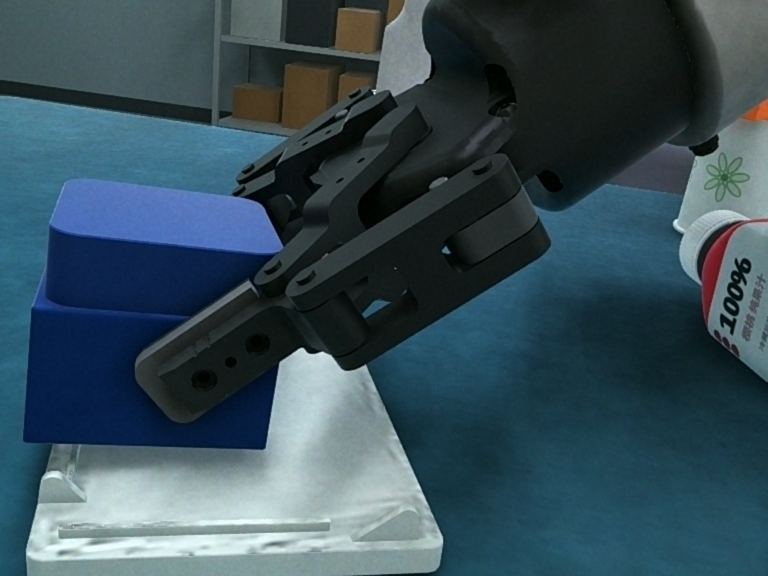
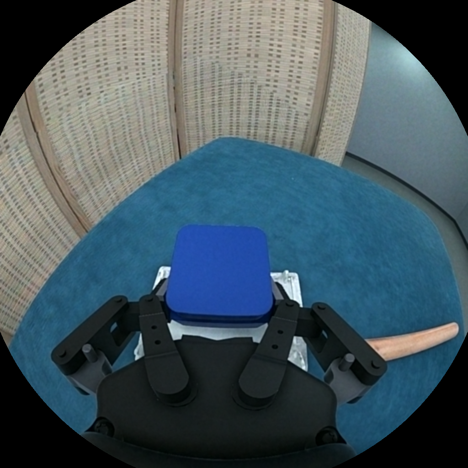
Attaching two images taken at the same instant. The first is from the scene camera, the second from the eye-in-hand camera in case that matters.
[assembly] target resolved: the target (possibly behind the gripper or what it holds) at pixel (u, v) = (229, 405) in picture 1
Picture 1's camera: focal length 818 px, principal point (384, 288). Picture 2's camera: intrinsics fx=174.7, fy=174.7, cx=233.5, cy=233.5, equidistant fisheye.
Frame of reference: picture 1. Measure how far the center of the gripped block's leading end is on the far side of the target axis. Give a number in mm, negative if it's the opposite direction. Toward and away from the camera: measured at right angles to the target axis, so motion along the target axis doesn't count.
-4.0
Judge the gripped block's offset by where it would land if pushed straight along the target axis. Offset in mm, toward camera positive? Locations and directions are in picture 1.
4.0 mm
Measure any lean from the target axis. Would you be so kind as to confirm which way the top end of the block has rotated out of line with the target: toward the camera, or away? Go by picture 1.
Away
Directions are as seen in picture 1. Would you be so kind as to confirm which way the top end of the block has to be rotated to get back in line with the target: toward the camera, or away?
Toward
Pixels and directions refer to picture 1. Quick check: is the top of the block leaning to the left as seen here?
No.
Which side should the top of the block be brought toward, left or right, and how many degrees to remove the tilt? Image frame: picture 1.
Left, 5°
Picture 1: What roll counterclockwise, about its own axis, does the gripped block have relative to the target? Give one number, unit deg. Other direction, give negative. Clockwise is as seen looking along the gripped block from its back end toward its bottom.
2
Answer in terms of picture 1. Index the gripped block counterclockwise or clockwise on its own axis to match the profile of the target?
clockwise
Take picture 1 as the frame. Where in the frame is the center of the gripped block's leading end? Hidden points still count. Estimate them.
(149, 392)
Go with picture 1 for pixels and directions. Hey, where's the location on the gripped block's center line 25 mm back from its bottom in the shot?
(157, 317)
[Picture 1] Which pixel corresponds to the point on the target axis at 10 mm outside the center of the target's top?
(230, 377)
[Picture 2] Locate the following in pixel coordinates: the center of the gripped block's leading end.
(220, 292)
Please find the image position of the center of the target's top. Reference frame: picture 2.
(223, 321)
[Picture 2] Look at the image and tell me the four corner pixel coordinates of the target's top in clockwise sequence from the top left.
(157, 264), (297, 272), (308, 373), (134, 362)
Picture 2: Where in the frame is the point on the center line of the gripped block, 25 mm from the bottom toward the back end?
(220, 283)
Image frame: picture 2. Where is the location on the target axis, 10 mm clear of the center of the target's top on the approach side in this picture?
(223, 318)
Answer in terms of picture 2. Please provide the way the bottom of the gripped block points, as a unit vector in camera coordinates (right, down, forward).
[-0.06, 0.58, 0.81]
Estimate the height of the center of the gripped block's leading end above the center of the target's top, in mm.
6.8
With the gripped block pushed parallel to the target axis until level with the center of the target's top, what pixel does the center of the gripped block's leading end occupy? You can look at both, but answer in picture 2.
(221, 295)
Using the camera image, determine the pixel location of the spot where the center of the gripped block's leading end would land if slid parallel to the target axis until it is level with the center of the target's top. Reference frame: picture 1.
(149, 412)
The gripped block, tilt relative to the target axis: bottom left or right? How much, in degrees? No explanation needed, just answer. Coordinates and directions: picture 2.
1° left
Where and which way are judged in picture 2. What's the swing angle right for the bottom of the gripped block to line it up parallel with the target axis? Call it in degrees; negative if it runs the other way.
1
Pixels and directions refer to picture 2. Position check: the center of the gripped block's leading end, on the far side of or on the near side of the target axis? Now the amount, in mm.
24.9 mm to the far side
